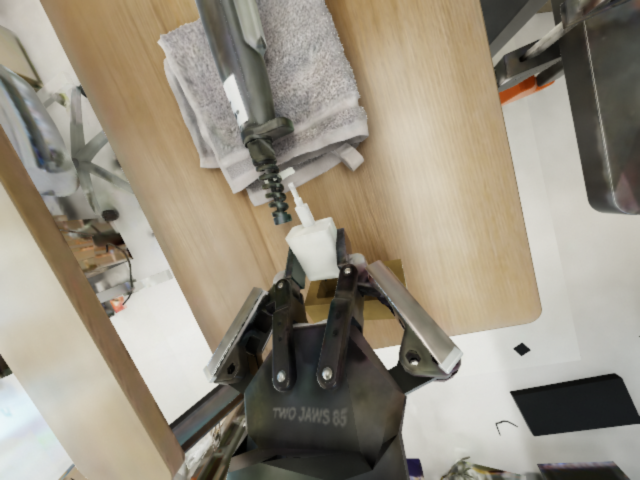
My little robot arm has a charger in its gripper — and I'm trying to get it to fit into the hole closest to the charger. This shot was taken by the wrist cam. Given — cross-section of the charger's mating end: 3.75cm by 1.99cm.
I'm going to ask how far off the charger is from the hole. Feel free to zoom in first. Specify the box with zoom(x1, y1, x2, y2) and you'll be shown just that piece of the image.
zoom(200, 150, 370, 320)
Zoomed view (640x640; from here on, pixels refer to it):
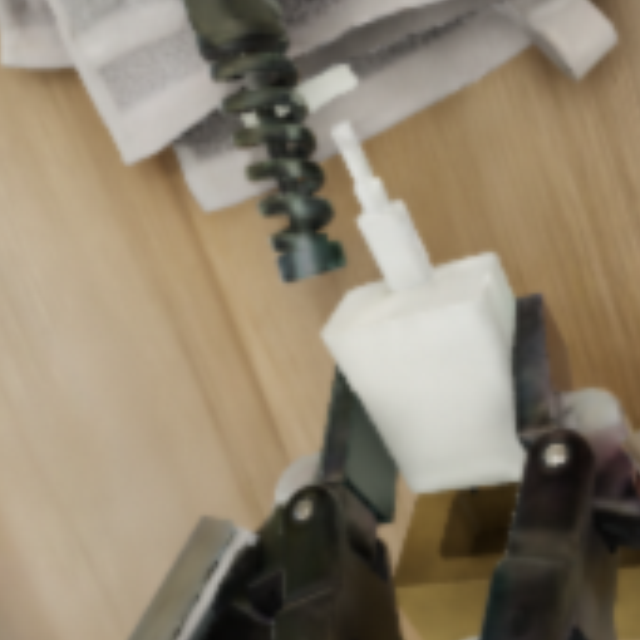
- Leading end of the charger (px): x=500, y=483
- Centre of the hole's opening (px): x=517, y=516
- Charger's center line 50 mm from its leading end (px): x=418, y=317
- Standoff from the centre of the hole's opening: 0.010 m
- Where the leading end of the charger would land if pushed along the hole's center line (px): x=514, y=510
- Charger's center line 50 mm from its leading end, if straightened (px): x=417, y=321
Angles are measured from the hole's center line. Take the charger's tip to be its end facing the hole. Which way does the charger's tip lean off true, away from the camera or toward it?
Toward
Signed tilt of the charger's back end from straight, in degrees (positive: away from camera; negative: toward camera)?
+1.6°
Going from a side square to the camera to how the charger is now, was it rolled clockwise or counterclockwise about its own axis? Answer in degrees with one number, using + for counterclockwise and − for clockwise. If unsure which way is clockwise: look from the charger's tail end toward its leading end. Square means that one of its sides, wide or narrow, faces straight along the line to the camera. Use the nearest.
-28.8
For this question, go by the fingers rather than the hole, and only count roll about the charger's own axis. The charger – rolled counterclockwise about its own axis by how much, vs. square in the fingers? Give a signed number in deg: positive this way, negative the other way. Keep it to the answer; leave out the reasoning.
-7.0
